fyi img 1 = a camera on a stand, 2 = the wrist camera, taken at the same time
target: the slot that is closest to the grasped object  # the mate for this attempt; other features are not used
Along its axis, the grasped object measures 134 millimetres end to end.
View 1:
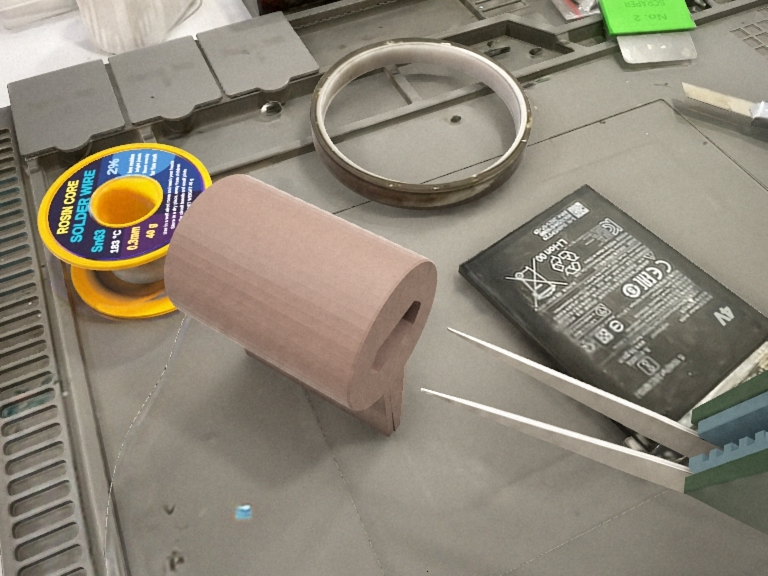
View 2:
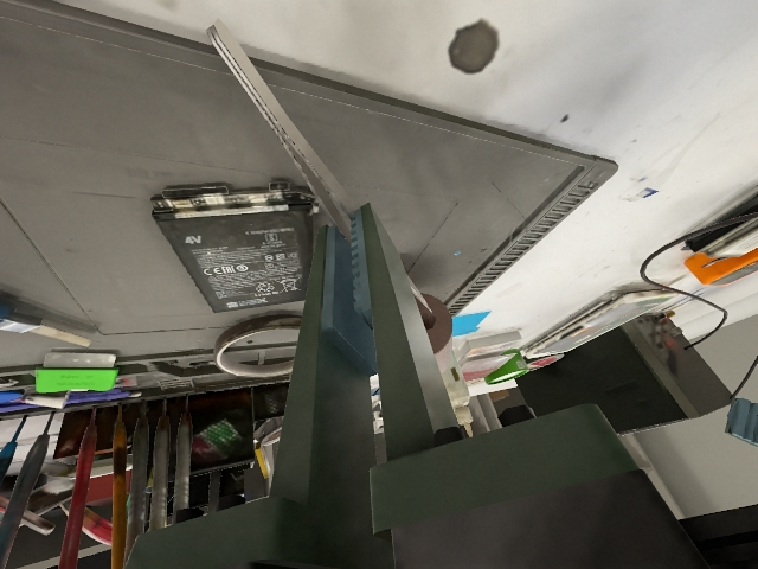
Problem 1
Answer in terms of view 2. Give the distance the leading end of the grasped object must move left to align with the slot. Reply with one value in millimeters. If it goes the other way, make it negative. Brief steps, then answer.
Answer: Leading end at [414, 316], slot at [416, 324]
Gap along the axis ≈ 10.4 mm
Pushed straight in, it lands at [416, 323]
Its miss has a component of 0.0 px left
Scale that way ≈ 1.79 px/mm
Offset = 0.0 / 1.79 = 0.0 mm
Answer: 0.0

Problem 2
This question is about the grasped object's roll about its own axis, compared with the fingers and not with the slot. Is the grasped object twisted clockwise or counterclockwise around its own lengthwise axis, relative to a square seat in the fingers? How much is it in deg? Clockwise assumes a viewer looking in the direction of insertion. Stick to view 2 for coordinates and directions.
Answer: clockwise, 6°

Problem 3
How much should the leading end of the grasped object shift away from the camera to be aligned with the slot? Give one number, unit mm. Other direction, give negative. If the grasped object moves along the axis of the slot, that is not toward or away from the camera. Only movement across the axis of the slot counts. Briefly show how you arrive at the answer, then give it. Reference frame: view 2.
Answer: View 2: leading end at [414, 316], slot at [416, 324]
View 1: leading end at [434, 357], slot at [396, 336]
Let g be the gap along the axis, d the offset away from view 2's camera, and s the offset to the right in view 2
s ≈ 0.0 mm
In view 2 it looks 4.2 mm out along the axis: 0.36 g + 0.93 d = 4.2
In view 1 it looks 10.1 mm out along the axis: 0.96 g + 0.24 d - 0.15 s = 10.1
Solving: g = 10.4 mm, d = 0.5 mm
Answer: -0.5

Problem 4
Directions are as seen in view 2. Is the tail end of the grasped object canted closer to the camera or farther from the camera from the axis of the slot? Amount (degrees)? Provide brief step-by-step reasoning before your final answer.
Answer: If it were straight, the grasped object would be seen about 23° from end-on
It's seen about 30° from end-on
Its tail end leans 30 - 23 = 7° farther from the camera, so its leading end points closer to the camera
Answer: farther, 7°

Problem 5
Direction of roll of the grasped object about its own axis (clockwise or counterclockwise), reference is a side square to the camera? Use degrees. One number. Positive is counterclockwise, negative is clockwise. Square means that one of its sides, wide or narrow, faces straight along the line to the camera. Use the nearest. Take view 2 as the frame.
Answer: -21

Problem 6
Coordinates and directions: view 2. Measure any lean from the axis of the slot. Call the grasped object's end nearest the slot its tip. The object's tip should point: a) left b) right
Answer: a

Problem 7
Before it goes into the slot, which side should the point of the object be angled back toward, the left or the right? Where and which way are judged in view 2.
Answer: It should be angled back toward the left.
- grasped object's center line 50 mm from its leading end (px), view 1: [646, 444]
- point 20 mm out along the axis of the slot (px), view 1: [471, 375]
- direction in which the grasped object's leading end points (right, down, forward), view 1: [-0.92, -0.37, 0.15]
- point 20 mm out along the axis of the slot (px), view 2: [412, 310]
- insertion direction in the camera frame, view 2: [0.20, 0.47, 0.86]
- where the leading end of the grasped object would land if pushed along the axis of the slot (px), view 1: [396, 337]

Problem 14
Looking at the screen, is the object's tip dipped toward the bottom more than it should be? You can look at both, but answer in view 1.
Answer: Yes

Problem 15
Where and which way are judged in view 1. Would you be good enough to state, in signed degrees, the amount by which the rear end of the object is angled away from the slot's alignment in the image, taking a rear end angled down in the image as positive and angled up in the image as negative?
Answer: -5°
